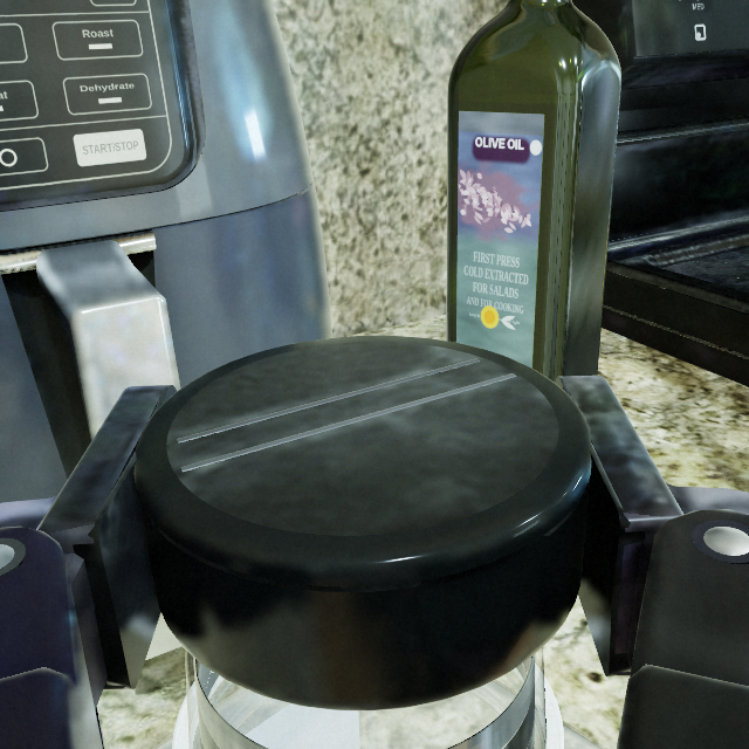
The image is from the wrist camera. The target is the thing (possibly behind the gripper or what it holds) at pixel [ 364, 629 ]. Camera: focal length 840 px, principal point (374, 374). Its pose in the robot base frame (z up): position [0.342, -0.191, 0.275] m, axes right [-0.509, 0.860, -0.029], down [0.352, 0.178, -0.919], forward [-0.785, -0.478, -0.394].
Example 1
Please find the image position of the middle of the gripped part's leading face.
(368, 548)
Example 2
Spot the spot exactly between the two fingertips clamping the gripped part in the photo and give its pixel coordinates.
(367, 426)
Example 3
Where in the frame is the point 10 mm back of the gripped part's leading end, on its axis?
(365, 484)
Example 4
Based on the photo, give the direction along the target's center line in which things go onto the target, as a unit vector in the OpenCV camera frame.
[0.03, 0.92, 0.39]
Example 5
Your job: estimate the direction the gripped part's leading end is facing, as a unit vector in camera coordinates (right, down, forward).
[0.03, 0.90, 0.44]
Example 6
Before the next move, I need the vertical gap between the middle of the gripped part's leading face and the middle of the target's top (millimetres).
13 mm
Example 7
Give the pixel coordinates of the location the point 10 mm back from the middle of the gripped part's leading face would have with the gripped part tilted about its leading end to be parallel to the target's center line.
(365, 482)
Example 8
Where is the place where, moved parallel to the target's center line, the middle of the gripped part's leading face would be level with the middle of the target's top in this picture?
(371, 628)
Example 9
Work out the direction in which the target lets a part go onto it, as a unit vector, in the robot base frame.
[0.00, 0.00, -1.00]
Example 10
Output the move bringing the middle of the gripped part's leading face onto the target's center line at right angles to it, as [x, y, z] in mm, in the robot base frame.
[0.6, -0.8, 0.0]
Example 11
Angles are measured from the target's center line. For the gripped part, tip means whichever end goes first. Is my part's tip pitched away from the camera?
Yes.
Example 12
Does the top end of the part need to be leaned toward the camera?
No
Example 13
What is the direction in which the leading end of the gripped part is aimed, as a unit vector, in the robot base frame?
[-0.04, -0.02, -1.00]
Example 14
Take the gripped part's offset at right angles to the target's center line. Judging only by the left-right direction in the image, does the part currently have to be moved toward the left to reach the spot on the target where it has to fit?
Yes
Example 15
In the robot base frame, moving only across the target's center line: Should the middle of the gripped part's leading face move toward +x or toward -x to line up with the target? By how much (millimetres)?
+x, 1 mm
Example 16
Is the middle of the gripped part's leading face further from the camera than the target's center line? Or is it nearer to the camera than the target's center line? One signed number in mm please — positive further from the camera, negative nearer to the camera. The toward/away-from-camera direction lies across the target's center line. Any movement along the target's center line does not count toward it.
0
